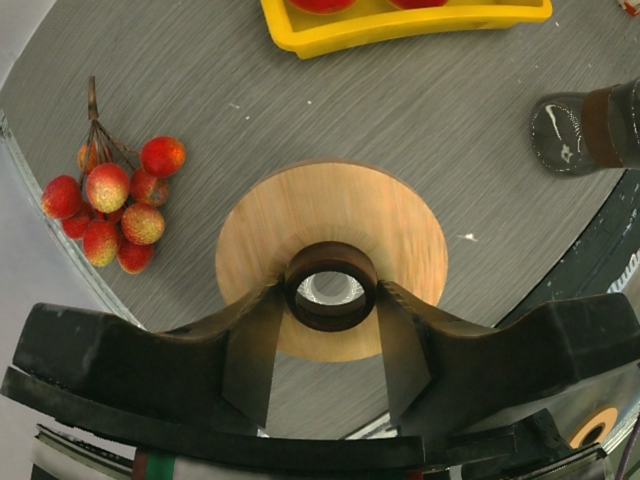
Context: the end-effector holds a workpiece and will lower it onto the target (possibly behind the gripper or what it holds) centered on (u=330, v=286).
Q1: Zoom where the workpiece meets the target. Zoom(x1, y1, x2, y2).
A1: zoom(160, 80, 540, 460)
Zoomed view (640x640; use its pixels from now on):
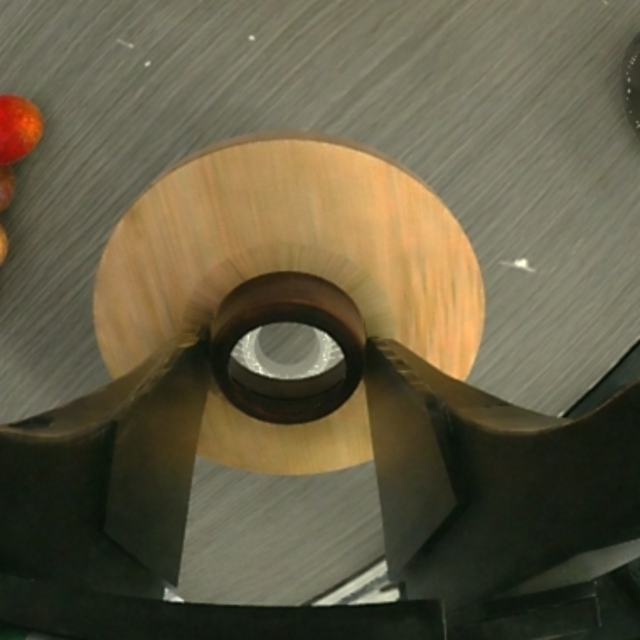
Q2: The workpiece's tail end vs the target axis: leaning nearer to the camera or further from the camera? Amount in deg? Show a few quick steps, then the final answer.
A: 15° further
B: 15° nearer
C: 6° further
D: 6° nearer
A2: If it were straight, the workpiece would be seen about 17° from end-on
It's seen about 32° from end-on
Its tail end leans 32 - 17 = 15° further from the camera, so its leading end points nearer to the camera
=> A
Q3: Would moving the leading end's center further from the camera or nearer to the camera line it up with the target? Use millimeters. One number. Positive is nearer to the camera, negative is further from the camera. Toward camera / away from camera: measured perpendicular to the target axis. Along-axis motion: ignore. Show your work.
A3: Leading end at (288,320), target at (286,348)
Gap along the axis ≈ 25.3 mm
Pushed straight on, it lands at (289,300)
Its miss has a component of 48.5 px nearer to the camera
Scale that way ≈ 2.57 px/mm
Offset = 48.5 / 2.57 = 18.9 mm
=> -18.9
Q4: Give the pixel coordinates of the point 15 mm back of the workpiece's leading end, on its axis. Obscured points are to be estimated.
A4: (287,346)
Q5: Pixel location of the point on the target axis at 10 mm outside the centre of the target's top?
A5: (286,358)
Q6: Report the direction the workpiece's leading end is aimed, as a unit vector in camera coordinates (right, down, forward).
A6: [0.05, -0.44, 0.90]
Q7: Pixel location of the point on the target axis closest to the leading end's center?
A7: (285,374)
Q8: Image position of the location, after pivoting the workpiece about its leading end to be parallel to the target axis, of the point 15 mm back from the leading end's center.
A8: (288,334)
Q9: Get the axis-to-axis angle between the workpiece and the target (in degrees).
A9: 15
